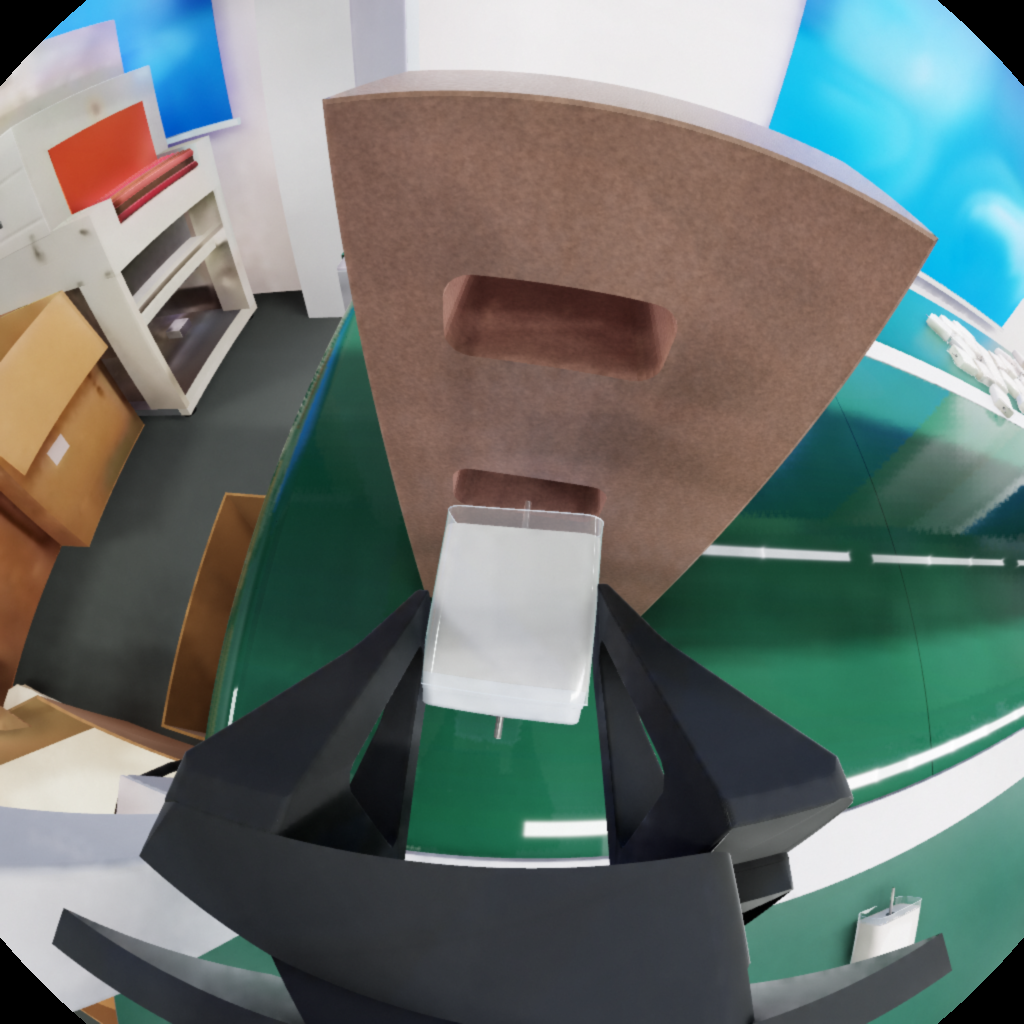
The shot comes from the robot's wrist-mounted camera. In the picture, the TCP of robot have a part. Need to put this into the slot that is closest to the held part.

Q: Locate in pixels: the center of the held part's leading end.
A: (528, 501)
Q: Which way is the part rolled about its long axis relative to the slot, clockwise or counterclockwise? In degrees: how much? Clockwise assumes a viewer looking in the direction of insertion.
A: Counterclockwise, 10°
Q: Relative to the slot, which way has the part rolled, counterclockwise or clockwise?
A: Counterclockwise
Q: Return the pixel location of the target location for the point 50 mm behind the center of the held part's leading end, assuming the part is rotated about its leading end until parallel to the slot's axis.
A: (504, 682)
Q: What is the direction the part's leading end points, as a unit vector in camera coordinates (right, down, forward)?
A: [0.13, -0.92, 0.37]
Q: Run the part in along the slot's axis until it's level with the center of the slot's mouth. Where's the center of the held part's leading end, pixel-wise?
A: (529, 496)
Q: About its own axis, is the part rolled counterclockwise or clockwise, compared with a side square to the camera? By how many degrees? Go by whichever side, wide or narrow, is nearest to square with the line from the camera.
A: Counterclockwise, 8°
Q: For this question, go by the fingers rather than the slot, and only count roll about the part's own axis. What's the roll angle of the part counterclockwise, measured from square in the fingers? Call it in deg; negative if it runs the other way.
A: 7
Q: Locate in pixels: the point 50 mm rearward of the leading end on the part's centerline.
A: (504, 684)
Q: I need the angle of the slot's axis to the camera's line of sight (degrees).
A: 57°
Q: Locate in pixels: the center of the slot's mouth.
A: (528, 496)
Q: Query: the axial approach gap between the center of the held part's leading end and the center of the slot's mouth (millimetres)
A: 1.5 mm
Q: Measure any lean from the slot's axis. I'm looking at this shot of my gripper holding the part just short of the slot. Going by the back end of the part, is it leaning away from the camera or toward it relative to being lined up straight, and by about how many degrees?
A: Away from the camera, 9°
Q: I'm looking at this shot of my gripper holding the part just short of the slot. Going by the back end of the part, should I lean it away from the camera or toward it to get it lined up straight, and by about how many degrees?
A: Toward the camera, 9°
